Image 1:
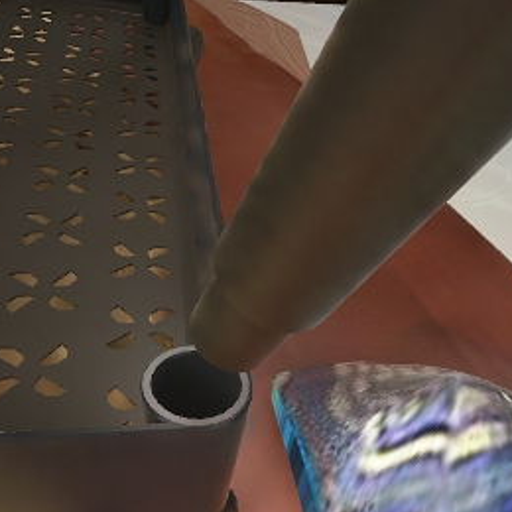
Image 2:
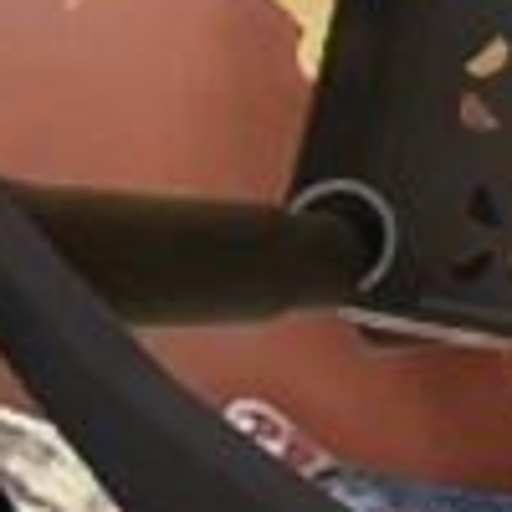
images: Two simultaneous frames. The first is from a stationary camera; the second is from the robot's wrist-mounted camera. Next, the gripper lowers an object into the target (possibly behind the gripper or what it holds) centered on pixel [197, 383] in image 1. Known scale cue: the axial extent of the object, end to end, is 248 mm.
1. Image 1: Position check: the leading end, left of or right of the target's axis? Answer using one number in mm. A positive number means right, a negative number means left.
4.6
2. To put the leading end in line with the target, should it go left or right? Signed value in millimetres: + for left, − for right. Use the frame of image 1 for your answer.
4.6
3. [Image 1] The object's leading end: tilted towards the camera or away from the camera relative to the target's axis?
Away
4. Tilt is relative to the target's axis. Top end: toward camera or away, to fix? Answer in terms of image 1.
away
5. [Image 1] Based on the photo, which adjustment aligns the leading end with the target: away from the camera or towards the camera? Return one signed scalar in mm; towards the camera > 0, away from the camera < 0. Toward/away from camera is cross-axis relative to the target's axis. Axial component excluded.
2.5
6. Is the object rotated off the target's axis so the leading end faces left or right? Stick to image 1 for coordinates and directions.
Left
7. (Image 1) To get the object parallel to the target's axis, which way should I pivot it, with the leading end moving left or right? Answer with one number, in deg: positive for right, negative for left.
15.3
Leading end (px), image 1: (231, 334)
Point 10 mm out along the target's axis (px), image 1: (200, 340)
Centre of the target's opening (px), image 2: (336, 239)
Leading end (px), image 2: (325, 263)
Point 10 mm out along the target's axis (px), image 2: (321, 226)
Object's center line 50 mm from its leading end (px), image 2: (74, 257)
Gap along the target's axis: 9.6 mm
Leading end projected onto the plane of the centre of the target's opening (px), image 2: (340, 274)
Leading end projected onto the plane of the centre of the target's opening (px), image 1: (226, 374)
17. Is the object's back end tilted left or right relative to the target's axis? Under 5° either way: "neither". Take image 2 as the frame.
Left
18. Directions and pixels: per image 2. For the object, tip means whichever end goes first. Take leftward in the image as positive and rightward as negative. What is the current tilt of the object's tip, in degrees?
-21.3°
